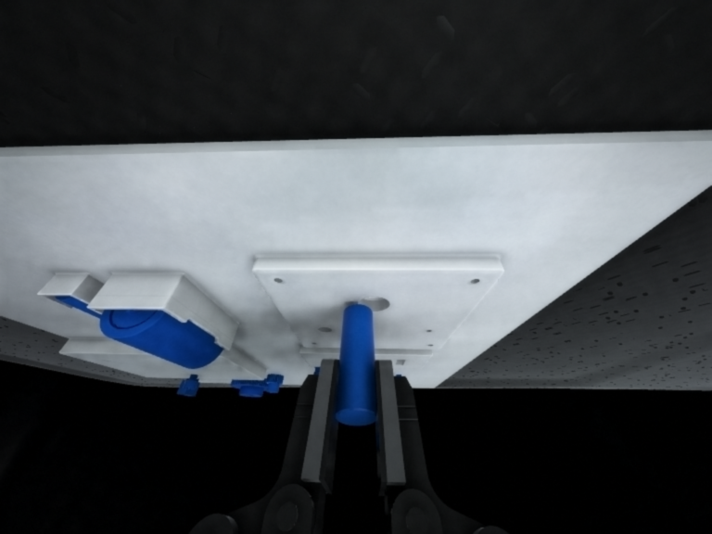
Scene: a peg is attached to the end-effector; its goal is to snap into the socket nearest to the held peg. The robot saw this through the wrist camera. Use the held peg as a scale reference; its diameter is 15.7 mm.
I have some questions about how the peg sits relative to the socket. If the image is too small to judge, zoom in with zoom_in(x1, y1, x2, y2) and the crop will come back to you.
zoom_in(300, 220, 510, 430)
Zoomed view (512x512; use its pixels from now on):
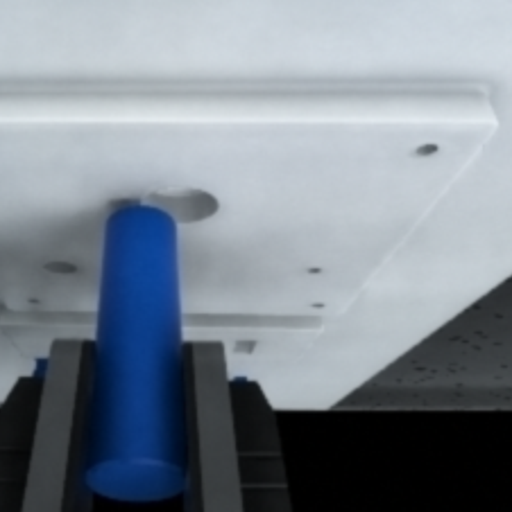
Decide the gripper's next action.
Swing the peg's tail end 15 degrees to the far side, pivoting on its leading end. Move the peg 8 mm right. Then guide it straight in.
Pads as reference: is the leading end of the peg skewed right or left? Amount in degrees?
1 degree left
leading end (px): (140, 228)
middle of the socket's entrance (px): (179, 207)
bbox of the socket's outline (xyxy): [140, 188, 217, 223]
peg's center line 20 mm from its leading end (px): (139, 310)
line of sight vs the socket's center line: 63 degrees
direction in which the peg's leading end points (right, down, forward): [0.02, -0.62, 0.79]
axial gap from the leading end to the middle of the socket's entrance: 6 mm
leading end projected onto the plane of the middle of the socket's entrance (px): (141, 205)
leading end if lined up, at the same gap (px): (179, 229)
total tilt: 16 degrees
